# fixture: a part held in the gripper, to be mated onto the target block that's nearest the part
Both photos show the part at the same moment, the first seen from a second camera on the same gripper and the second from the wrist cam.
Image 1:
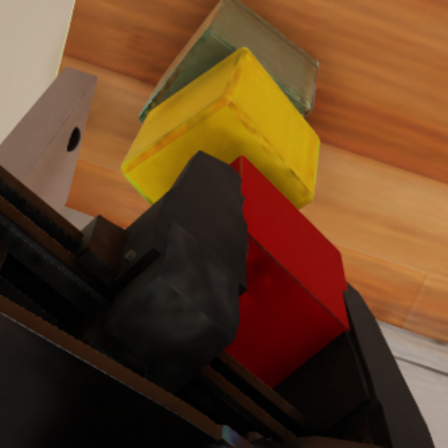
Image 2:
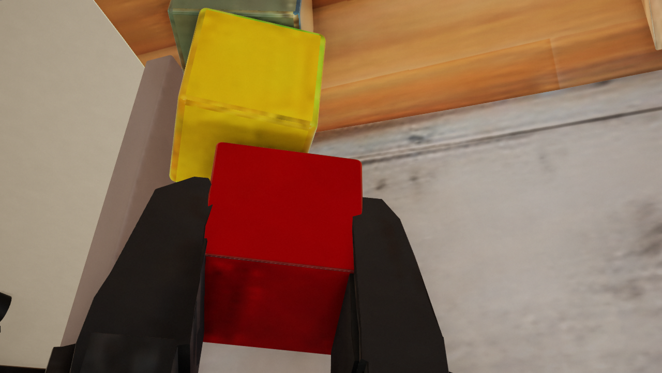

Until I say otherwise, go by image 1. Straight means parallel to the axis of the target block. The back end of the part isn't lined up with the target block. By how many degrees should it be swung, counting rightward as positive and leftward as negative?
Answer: -5°

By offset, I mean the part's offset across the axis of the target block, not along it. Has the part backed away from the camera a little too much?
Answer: Yes

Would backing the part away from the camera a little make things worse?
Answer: Yes

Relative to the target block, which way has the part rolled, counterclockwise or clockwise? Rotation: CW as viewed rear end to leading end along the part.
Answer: Counterclockwise

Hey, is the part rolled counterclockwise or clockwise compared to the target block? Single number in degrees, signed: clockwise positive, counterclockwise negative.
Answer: -5

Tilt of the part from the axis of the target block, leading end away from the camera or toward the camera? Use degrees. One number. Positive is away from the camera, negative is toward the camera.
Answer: 5

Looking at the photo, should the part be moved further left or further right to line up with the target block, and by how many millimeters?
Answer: Further left, 7.7 mm

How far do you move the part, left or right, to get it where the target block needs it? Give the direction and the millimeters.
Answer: 7.7 mm left

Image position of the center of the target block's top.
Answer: [215, 186]

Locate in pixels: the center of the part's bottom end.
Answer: [239, 245]

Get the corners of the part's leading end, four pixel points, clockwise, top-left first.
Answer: [136, 239], [241, 151], [341, 252], [238, 331]

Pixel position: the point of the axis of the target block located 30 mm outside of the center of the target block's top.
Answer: [188, 272]

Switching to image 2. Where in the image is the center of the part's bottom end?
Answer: [281, 196]

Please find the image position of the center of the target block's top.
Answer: [238, 157]

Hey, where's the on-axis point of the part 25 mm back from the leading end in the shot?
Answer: [274, 292]

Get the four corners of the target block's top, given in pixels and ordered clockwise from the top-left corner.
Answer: [177, 98], [318, 128], [290, 207], [167, 183]

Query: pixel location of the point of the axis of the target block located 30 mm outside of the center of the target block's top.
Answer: [217, 277]

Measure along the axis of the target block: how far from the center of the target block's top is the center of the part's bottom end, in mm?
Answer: 7.5 mm

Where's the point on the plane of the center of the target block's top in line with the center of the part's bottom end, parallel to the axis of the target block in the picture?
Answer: [285, 169]

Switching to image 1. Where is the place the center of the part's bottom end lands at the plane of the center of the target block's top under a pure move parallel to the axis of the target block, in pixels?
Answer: [244, 225]

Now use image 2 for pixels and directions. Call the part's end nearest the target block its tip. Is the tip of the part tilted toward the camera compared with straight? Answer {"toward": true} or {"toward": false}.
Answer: {"toward": false}

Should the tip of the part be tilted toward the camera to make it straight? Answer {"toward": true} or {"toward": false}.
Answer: {"toward": true}
